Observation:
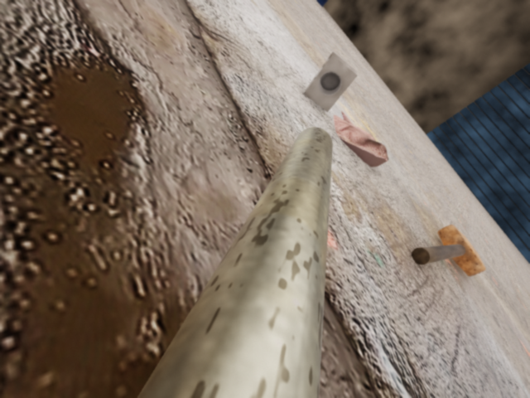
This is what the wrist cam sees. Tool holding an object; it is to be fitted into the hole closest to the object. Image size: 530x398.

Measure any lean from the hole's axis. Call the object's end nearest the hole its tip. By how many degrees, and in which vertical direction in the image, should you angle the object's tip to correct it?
8.6° up
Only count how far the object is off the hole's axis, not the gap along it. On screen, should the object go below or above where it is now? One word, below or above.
above
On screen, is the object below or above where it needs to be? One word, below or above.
below
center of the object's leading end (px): (313, 145)
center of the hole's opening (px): (329, 83)
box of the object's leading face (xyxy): [295, 127, 332, 163]
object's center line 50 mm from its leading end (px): (308, 161)
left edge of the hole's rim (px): (319, 83)
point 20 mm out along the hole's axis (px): (329, 86)
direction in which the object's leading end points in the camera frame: [0.23, -0.40, 0.89]
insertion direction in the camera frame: [0.22, -0.53, 0.82]
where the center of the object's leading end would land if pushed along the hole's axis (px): (326, 86)
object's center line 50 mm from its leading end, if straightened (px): (308, 170)
